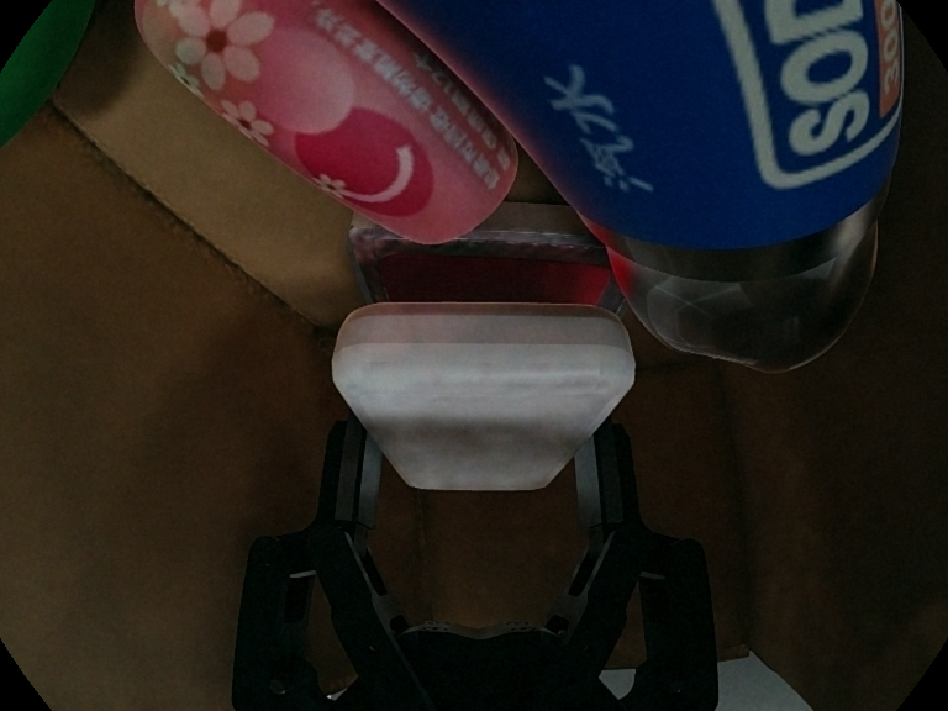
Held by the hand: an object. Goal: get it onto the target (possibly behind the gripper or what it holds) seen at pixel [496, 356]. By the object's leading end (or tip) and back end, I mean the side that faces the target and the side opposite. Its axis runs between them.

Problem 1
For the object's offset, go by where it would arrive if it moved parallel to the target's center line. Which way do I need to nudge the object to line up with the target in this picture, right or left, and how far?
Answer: Right, 6.3 mm
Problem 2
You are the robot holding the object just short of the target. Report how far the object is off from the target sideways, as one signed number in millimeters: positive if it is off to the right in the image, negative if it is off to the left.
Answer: -6.3 mm
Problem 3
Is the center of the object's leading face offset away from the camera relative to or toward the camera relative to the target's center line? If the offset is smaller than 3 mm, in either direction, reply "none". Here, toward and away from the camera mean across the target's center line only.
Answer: Toward
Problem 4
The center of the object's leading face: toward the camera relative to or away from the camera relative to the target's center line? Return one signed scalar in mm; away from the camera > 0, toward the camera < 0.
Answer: -12.3
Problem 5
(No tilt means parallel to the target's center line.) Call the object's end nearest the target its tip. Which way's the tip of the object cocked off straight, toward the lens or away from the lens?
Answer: Away
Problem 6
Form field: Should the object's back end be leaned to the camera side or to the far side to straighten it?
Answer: The back end should be leaned 4.9° to the far side.
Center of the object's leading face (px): (479, 399)
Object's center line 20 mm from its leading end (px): (478, 457)
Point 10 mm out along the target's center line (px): (497, 380)
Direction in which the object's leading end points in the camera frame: [0.01, -0.85, 0.52]
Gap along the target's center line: 21.8 mm
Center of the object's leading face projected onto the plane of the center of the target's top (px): (479, 341)
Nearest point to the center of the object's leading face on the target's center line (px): (497, 410)
